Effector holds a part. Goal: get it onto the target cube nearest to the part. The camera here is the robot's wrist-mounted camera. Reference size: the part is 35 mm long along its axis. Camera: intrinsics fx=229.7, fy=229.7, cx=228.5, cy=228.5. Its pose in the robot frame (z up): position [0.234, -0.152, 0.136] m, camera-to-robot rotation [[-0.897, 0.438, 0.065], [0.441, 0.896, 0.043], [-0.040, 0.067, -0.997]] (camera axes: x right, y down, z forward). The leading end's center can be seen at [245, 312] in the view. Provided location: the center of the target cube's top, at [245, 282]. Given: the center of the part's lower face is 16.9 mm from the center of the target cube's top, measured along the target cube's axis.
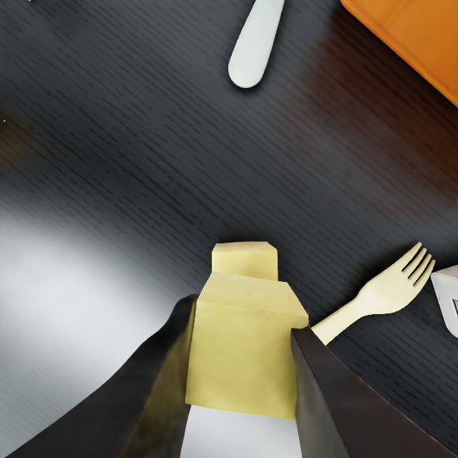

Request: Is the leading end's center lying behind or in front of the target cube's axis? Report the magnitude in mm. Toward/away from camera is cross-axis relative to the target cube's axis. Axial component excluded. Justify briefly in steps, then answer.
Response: Leading end at [245, 312], target cube at [245, 282]
Gap along the axis ≈ 16.9 mm
Pushed straight on, it lands at [244, 298]
Its miss has a component of 15.7 px away from the viewer
Scale that way ≈ 1.89 px/mm
Offset = 15.7 / 1.89 = 8.3 mm
Final answer: Behind, 8.3 mm
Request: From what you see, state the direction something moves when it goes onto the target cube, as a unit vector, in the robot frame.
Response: [0.00, 0.00, -1.00]
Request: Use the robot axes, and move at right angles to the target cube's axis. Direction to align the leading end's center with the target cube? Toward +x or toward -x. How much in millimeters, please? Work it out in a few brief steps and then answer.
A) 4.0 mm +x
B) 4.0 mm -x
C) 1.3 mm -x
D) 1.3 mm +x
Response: Move to the right ≈ 1.1 mm, along [-0.93, 0.36, 0.00]
Move away from the viewer ≈ -8.3 mm, along [0.36, 0.93, 0.00]
x: 1.1 × -0.93 + -8.3 × 0.36 = -4.0 mm
Final answer: B
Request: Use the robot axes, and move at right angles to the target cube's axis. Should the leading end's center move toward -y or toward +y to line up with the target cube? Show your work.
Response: Move to the right ≈ 1.1 mm, along [-0.93, 0.36, 0.00]
Move away from the viewer ≈ -8.3 mm, along [0.36, 0.93, 0.00]
y: 1.1 × 0.36 + -8.3 × 0.93 = -7.3 mm
Final answer: -y
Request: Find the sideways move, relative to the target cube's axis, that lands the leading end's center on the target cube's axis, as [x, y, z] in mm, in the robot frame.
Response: [-4.0, -7.4, 0.0]
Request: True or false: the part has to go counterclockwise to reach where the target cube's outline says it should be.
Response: True.
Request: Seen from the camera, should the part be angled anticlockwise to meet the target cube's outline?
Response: Yes
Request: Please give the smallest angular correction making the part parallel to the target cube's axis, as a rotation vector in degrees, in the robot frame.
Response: [0, -1, 0]
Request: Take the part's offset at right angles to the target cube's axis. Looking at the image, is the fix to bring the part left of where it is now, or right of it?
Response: The fix is to bring it right.
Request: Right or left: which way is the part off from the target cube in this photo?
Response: It's off to the left.
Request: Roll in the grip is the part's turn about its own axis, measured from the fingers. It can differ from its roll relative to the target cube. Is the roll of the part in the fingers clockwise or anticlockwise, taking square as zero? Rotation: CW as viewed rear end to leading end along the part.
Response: Clockwise
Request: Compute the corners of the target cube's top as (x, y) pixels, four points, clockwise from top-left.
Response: [210, 250], [277, 249], [279, 314], [213, 315]
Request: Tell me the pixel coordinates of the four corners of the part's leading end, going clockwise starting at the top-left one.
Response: [212, 270], [289, 282], [277, 354], [203, 341]
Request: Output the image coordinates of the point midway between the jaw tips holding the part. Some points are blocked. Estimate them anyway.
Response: [243, 314]
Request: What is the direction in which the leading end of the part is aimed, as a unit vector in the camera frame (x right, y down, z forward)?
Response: [0.06, -0.07, 1.00]
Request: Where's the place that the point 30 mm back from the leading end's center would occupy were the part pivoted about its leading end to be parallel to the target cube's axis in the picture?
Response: [248, 353]
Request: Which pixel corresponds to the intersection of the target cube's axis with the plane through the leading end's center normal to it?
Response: [246, 294]
